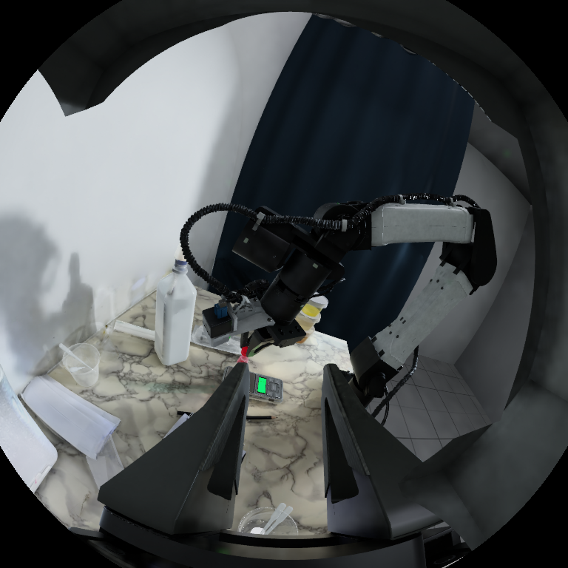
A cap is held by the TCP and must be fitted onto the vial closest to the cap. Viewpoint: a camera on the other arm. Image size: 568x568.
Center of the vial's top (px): [244, 358]
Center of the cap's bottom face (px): [245, 353]
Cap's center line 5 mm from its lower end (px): [246, 351]
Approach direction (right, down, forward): [-0.33, 0.87, 0.36]
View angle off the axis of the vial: 48 degrees
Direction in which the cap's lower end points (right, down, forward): [-0.46, 0.75, 0.48]
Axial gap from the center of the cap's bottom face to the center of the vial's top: 0.0037 m
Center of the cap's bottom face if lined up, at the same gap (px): [244, 356]
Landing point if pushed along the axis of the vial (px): [244, 354]

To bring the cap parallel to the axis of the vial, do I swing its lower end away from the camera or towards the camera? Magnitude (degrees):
Can't tell exactly from this view: probably between 31 degrees towards and 4 degrees away. I'd look again from closer, or from another side.

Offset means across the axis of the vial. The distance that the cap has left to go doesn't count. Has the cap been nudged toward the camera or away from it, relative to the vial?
Away from it

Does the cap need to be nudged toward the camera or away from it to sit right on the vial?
Toward it
